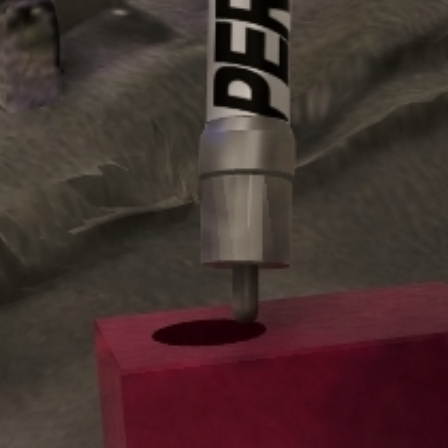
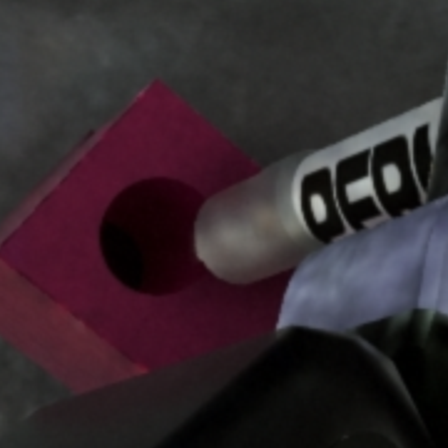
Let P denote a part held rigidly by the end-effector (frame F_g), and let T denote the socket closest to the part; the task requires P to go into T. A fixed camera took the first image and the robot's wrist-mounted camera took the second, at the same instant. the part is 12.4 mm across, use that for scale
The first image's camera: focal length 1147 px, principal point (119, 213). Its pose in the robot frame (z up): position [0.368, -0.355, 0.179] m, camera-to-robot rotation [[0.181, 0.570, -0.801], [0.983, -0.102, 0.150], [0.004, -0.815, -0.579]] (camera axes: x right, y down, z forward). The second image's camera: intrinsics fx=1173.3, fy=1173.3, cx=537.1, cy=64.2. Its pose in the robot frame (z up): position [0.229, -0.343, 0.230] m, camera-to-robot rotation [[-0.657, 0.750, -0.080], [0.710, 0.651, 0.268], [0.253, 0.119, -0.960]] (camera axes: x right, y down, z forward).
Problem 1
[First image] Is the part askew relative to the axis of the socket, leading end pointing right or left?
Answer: left

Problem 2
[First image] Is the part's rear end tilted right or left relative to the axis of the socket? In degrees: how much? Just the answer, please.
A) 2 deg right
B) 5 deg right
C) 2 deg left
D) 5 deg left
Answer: B

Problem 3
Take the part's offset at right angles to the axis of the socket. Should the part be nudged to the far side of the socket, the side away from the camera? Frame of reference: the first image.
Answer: No

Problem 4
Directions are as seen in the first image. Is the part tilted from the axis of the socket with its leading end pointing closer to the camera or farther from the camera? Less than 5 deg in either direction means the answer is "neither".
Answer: closer
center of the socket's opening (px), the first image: (208, 332)
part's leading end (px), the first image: (244, 324)
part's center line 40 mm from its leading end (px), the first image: (248, 21)
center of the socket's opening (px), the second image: (160, 235)
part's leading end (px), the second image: (201, 251)
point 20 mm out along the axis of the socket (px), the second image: (212, 209)
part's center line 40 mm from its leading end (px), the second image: (418, 163)
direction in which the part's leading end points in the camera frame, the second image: [-0.73, 0.32, 0.60]
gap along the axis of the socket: 0.0 cm
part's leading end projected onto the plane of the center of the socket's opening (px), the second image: (201, 251)
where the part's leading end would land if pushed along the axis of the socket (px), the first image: (244, 324)
